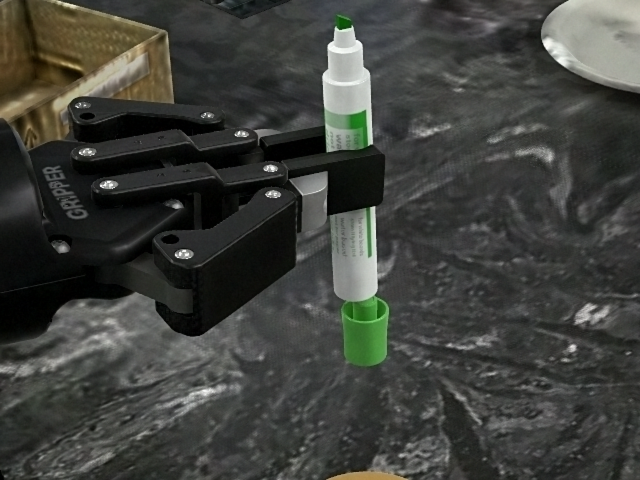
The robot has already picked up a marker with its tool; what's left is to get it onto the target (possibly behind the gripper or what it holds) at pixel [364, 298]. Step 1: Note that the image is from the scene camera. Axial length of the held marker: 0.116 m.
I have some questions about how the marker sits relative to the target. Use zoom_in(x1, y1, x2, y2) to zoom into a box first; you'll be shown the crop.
zoom_in(290, 220, 430, 360)
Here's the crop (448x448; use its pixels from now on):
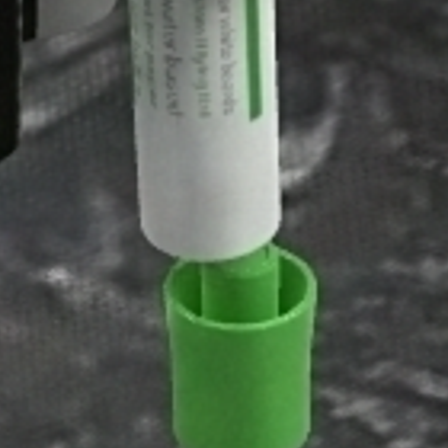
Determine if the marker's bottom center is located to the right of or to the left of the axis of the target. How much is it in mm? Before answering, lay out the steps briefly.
Bottom at (210, 224), target at (239, 252)
Gap along the axis ≈ 6.3 mm
Pushed straight on, it lands at (211, 266)
Its miss has a component of 28.5 px left
Scale that way ≈ 8.19 px/mm
Offset = 28.5 / 8.19 = 3.5 mm
Answer: 3.5 mm left
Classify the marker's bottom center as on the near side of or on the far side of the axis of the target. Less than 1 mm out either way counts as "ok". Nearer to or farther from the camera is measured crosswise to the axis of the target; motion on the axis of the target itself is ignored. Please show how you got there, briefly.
Bottom at (210, 224), target at (239, 252)
Gap along the axis ≈ 6.3 mm
Pushed straight on, it lands at (211, 266)
Its miss has a component of 13.4 px to the near side
Scale that way ≈ 4.75 px/mm
Offset = 13.4 / 4.75 = 2.8 mm
Answer: Near side
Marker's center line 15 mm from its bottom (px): (206, 120)
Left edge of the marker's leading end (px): (140, 226)
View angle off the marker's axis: 55°
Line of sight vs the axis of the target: 55°
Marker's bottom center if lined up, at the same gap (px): (239, 210)
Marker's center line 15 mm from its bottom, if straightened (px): (208, 121)
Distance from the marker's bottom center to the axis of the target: 4.5 mm
